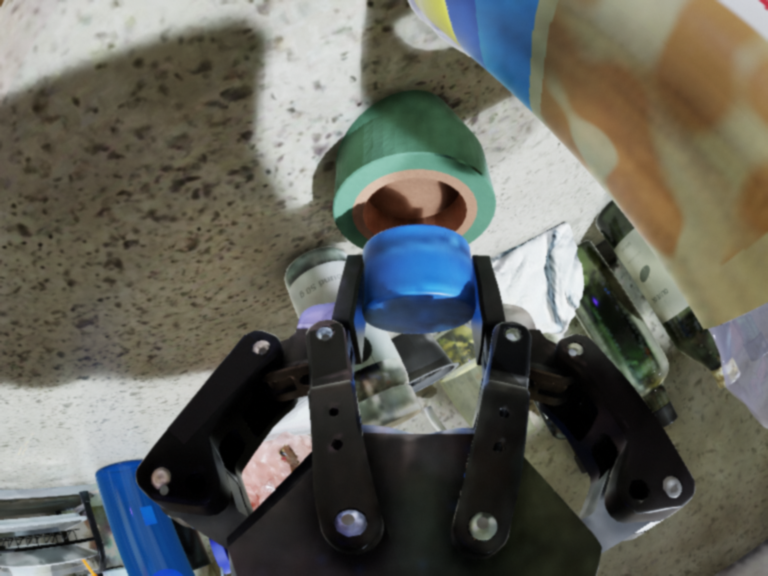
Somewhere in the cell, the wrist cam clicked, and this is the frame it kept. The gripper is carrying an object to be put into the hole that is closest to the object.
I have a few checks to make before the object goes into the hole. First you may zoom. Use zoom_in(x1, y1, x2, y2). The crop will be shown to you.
zoom_in(340, 130, 550, 340)
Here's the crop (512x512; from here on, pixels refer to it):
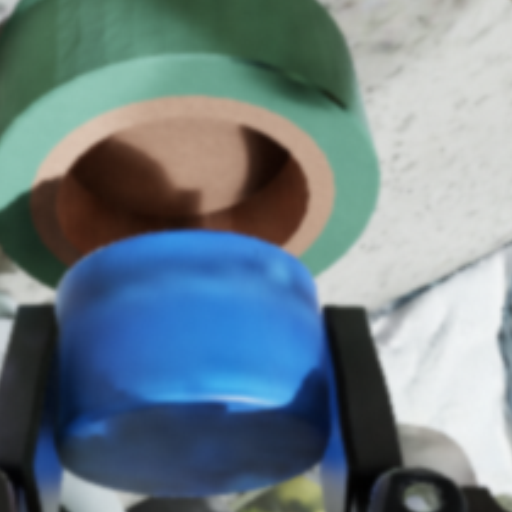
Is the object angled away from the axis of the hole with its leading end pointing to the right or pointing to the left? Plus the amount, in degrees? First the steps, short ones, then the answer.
Leading end at (185, 297)
20 mm back along its center line: (190, 415)
If it were straight, that would be at (192, 409)
The difference has a component of 2.5 px to the left
At about 6.74 px/mm, that's 2.5 / 6.74 = 0.4 mm
Its tail end leans asin(0.4 / 20) = 1° that way, so its leading end points to the right
Final answer: Right, 1°
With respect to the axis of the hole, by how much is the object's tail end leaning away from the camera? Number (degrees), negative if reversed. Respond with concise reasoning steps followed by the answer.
If it were straight, the object would be seen about 55° from end-on
It's seen about 61° from end-on
Its tail end leans 61 - 55 = 6° further from the camera, so its leading end points nearer to the camera
Final answer: 6
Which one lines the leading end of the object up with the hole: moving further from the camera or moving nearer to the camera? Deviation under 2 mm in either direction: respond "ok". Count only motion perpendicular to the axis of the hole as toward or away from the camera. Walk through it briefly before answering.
Leading end at (185, 297), hole at (183, 207)
Gap along the axis ≈ 18.3 mm
Pushed straight in, it lands at (179, 209)
Its miss has a component of 1.3 px further from the camera
Scale that way ≈ 3.79 px/mm
Offset = 1.3 / 3.79 = 0.3 mm
Final answer: ok
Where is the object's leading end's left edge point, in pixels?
(54, 304)
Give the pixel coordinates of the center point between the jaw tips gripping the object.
(191, 345)
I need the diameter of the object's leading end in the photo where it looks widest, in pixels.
261 px
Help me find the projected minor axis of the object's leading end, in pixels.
130 px
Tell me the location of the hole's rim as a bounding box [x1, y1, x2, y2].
[56, 117, 309, 281]
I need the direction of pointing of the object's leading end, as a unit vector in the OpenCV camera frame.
[0.00, -0.91, 0.41]
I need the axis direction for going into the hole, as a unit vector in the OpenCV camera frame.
[-0.01, -0.87, 0.49]
